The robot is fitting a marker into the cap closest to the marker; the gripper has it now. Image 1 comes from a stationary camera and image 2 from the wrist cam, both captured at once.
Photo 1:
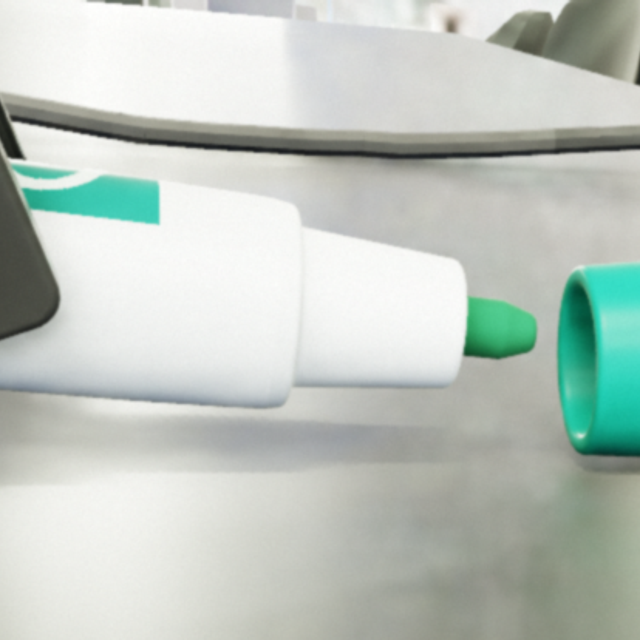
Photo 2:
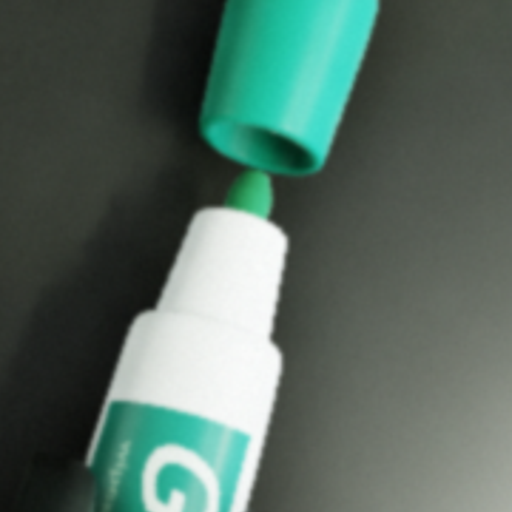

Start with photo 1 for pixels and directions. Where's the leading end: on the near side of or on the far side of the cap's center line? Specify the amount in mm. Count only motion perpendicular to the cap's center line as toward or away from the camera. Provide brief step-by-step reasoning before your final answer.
Photo 1: leading end at (534,333), cap at (577,360)
Photo 2: leading end at (256,173), cap at (260,148)
Let g be the gap along the axis, d the offset away from photo 1's camera, and s the offset downward in photo 1
s ≈ -2.4 mm
In photo 1 it looks 3.8 mm out along the axis: 0.97 g + 0.25 d = 3.8
In photo 2 it looks 0.4 mm across the axis (right is positive): -1.0 d + 0.08 s = 0.4
Solving: g = 4.1 mm, d = -0.6 mm
Final answer: 0.6 mm to the near side
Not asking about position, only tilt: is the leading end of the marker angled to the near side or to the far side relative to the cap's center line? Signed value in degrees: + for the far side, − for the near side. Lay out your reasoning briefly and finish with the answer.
If it were straight, the marker would be seen about 77° from end-on
It's seen about 76° from end-on
Its back end leans 77 - 76 = 1° to the near side, so its leading end points to the far side
Final answer: +1
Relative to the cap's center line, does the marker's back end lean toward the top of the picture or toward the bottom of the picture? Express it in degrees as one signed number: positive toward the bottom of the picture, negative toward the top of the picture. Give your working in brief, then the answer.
Leading end at (534,333)
30 mm back along its center line: (171,293)
If it were straight, that would be at (170,325)
The difference has a component of 31.5 px toward the top of the picture
At about 12.44 px/mm, that's 31.5 / 12.44 = 2.5 mm
Its back end leans asin(2.5 / 30) = 5° that way, so its leading end points toward the bottom of the picture
Final answer: -5
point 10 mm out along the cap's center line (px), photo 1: (465,359)
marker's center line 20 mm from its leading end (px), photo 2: (211,331)
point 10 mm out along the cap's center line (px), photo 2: (237,224)
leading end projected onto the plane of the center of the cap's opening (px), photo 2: (266,142)
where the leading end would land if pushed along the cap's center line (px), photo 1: (579,334)
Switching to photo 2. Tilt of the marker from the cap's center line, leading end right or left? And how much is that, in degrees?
1° left
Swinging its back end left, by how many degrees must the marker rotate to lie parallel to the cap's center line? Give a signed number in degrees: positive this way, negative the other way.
+1
